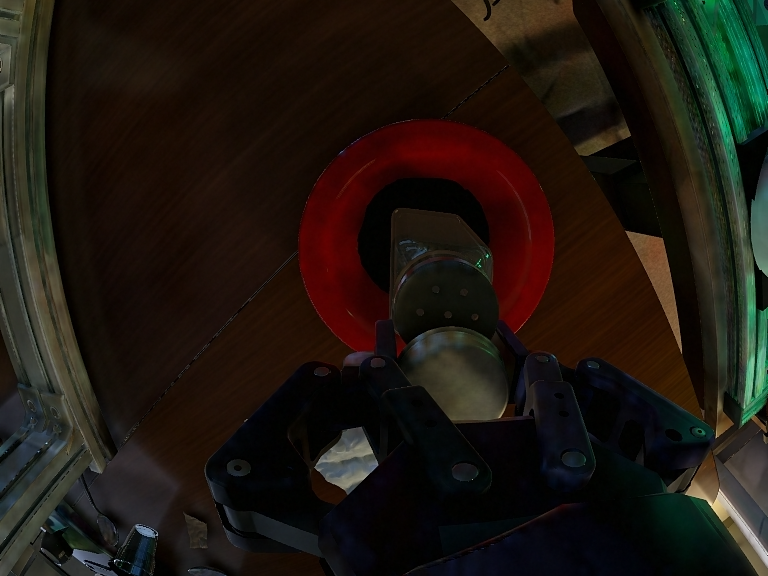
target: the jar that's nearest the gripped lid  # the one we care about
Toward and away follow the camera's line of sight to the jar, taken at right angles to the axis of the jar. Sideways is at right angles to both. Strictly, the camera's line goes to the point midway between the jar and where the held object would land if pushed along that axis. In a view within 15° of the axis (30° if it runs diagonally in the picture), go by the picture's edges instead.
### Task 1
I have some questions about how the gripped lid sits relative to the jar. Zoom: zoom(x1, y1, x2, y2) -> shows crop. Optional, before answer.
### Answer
zoom(310, 240, 600, 530)
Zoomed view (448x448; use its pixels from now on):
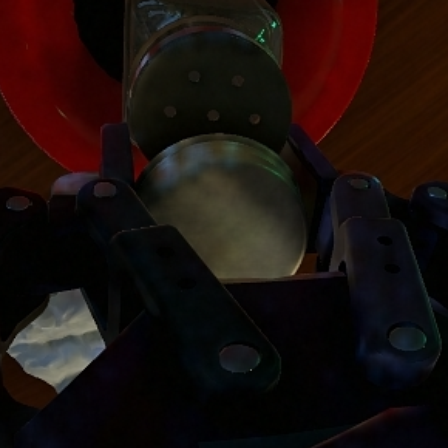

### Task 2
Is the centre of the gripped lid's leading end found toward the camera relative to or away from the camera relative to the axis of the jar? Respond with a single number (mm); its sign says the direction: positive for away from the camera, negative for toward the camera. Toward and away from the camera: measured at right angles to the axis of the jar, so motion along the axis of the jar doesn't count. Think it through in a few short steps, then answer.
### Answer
Leading end at (216, 217), jar at (213, 116)
Gap along the axis ≈ 5.6 mm
Pushed straight on, it lands at (213, 205)
Its miss has a component of 84.3 px away from the camera
Scale that way ≈ 3.44 px/mm
Offset = 84.3 / 3.44 = 24.5 mm
=> +24.5

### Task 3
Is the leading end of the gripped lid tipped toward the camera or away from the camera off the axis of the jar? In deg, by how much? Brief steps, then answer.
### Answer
If it were straight, the gripped lid would be seen about 34° from end-on
It's seen about 34° from end-on
Its back end leans 34 - 34 = 0°
=> 0 degrees

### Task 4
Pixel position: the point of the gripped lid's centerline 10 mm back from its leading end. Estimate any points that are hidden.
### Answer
(223, 238)

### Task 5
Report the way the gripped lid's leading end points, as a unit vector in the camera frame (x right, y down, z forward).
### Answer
[-0.02, -0.31, 0.95]

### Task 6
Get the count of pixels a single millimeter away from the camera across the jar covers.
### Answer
3.7

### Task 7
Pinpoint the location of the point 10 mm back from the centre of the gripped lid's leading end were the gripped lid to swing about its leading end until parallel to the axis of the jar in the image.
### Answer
(222, 239)

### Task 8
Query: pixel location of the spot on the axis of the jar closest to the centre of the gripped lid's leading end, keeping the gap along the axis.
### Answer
(216, 125)
